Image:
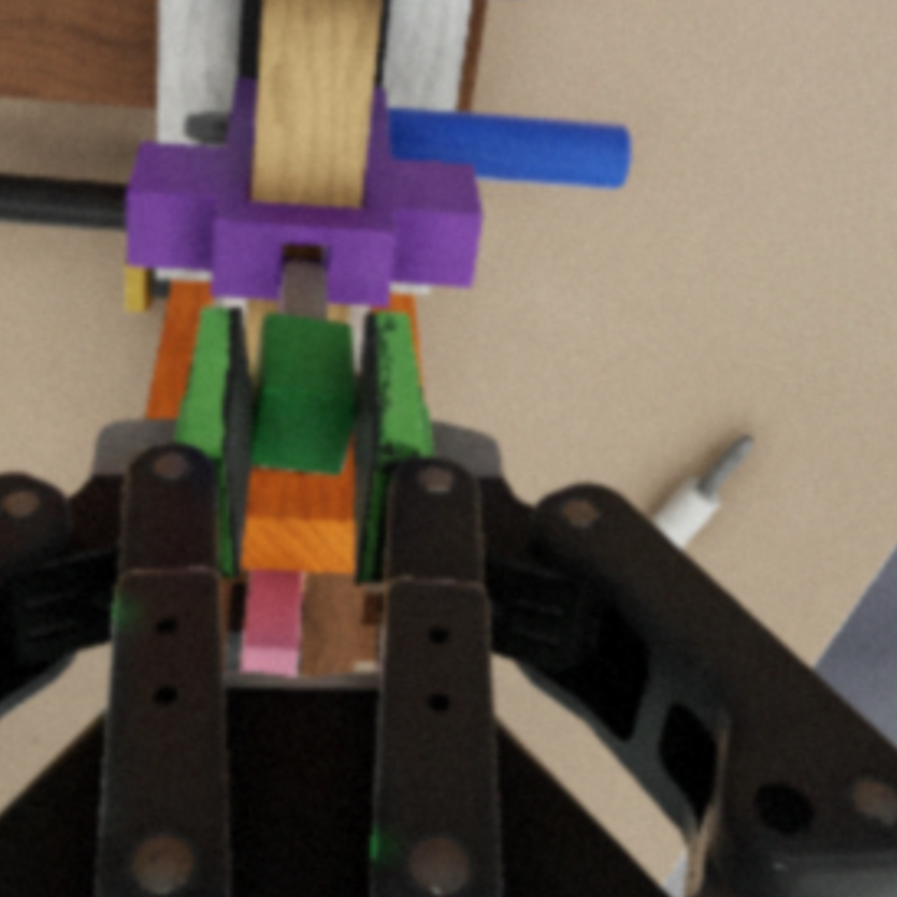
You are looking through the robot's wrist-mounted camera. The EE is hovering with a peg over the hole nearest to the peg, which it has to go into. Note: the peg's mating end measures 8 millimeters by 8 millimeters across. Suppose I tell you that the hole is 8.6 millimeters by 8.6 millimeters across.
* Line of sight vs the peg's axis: 30°
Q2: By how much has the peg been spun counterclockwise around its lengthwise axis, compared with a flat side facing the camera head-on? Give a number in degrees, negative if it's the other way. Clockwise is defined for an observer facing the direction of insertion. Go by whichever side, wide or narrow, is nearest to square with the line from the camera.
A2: -9
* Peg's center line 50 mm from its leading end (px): (301, 428)
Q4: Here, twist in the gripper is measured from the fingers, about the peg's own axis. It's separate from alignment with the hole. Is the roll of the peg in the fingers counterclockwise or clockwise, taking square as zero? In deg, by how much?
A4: Clockwise, 7°
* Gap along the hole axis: 5.5 mm
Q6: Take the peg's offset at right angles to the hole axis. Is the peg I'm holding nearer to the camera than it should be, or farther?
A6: It's nearer than it should be.
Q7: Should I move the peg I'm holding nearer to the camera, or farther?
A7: I should move it farther.
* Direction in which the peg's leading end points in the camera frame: [-0.05, -0.46, 0.89]
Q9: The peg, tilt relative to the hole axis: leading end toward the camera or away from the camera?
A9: Away
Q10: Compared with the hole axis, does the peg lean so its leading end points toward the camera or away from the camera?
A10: Away
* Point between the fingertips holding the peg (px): (306, 356)
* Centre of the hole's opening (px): (302, 265)
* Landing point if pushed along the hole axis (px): (302, 256)
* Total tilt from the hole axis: 3°
